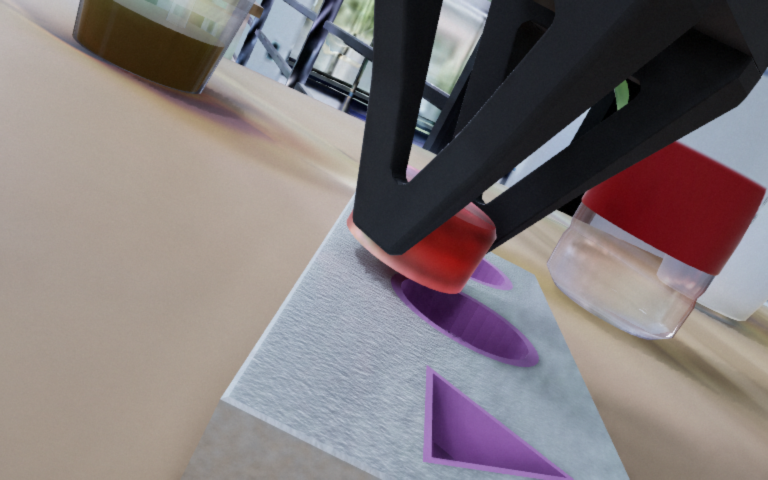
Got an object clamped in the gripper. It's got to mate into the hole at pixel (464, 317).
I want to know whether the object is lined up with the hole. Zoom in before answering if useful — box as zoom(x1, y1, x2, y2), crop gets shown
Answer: zoom(230, 70, 640, 480)
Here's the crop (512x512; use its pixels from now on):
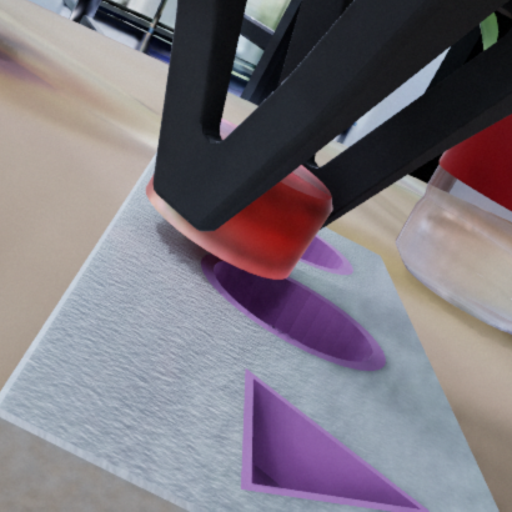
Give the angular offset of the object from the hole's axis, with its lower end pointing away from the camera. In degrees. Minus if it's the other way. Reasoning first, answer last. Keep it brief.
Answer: Lower end at (218, 228)
10 mm back along its center line: (245, 186)
If it were straight, that would be at (242, 184)
The difference has a component of 0.3 px towards the camera
At about 1.04 px/mm, that's 0.3 / 1.04 = 0.3 mm
Its top leans asin(0.3 / 10) = 2° that way, so its lower end points away from the camera
Final answer: +2
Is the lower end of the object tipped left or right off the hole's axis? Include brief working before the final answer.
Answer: Lower end at (218, 228)
10 mm back along its center line: (245, 186)
If it were straight, that would be at (242, 184)
The difference has a component of 3.5 px right
At about 5.21 px/mm, that's 3.5 / 5.21 = 0.7 mm
Its top leans asin(0.7 / 10) = 4° that way, so its lower end points left
Final answer: left
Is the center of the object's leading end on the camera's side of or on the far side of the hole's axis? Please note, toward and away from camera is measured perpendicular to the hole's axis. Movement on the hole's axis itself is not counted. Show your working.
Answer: Lower end at (218, 228), hole at (293, 308)
Gap along the axis ≈ 4.8 mm
Pushed straight in, it lands at (207, 249)
Its miss has a component of 9.2 px away from the camera
Scale that way ≈ 1.45 px/mm
Offset = 9.2 / 1.45 = 6.3 mm
Final answer: far side
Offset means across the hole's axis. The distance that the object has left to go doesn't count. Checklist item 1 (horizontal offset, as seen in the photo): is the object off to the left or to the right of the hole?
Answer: Left
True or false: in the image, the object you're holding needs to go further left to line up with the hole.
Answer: False
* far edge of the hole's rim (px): (300, 286)
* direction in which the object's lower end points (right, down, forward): [-0.51, 0.82, 0.28]
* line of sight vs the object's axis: 74°
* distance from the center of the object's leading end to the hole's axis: 20.8 mm
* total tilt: 4°
